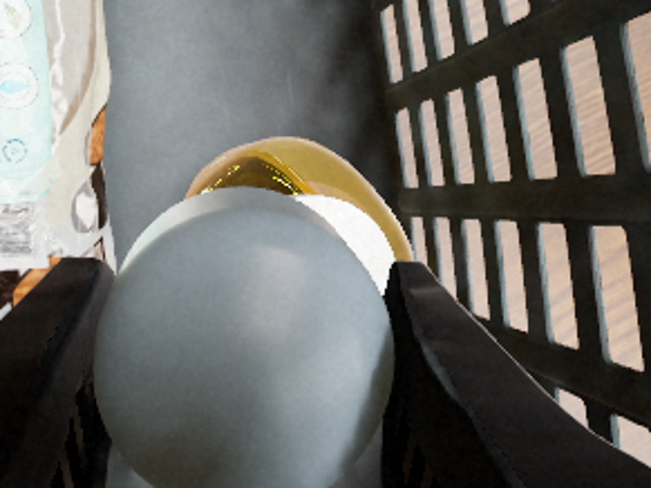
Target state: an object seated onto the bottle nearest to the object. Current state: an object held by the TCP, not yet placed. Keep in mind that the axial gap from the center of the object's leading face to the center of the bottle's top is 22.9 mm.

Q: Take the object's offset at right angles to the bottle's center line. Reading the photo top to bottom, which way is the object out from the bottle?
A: Toward the bottom
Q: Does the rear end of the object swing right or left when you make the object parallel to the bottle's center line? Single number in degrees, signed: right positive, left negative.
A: -1
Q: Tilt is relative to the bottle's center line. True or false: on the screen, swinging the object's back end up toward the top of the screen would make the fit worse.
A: False
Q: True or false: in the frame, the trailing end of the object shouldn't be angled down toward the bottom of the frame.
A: True
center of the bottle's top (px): (314,281)
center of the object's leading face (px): (240,313)
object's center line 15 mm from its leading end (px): (244,346)
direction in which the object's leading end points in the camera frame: [-0.08, 0.02, 1.00]
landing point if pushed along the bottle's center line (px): (239,293)
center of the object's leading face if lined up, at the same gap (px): (332,298)
